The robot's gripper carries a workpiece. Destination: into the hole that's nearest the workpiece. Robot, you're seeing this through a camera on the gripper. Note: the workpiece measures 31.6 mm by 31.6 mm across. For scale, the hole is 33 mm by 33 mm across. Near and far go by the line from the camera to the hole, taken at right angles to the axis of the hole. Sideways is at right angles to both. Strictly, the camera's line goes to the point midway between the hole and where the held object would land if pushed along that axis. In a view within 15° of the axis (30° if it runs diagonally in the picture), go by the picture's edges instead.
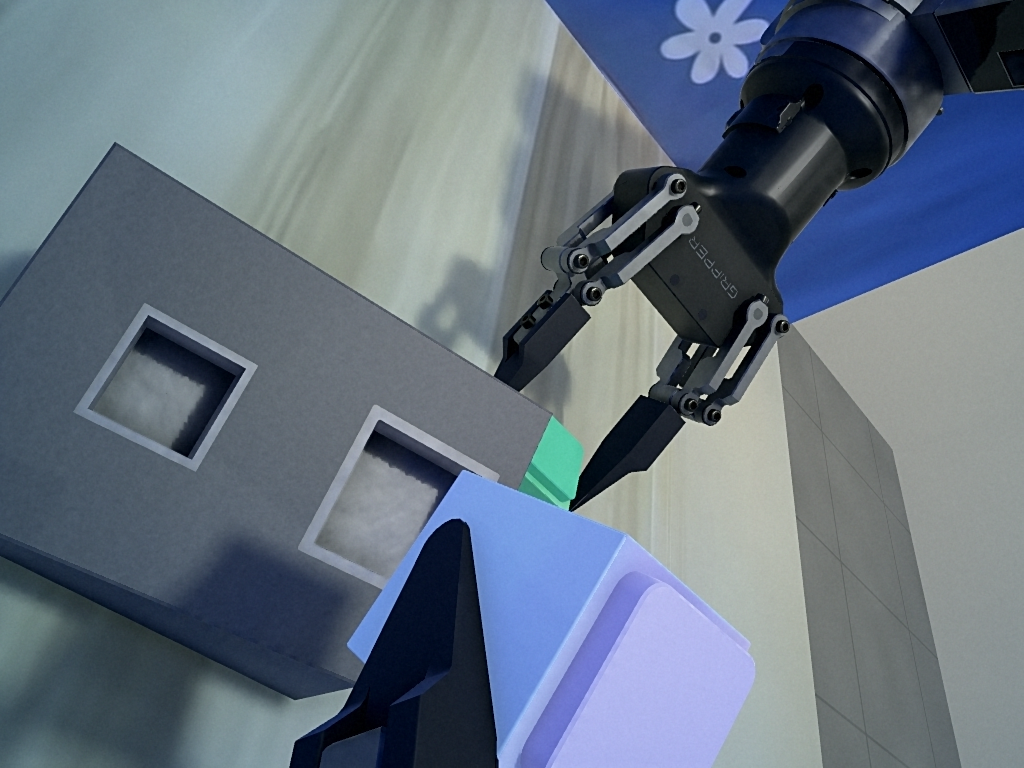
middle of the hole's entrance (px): (405, 509)
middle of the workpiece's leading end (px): (473, 599)
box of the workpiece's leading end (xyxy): [345, 468, 578, 722]
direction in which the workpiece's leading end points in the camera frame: [-0.56, -0.11, 0.82]
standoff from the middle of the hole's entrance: 65.6 mm
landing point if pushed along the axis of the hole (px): (364, 553)
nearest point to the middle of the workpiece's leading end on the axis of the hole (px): (527, 534)
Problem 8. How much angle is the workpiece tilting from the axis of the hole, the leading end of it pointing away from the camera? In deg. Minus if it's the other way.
-12
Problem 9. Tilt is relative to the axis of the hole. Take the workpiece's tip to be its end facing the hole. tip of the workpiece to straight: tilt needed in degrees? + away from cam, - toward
+12°
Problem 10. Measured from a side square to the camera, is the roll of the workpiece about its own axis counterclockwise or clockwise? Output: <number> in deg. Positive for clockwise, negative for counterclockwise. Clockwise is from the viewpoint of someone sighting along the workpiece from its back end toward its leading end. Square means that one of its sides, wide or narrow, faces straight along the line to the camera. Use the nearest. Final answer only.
1
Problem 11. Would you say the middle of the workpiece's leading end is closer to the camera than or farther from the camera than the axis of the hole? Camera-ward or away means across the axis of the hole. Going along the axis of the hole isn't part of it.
closer
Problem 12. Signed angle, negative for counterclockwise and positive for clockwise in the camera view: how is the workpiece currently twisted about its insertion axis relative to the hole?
6°
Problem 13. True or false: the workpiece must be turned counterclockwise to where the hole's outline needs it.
True
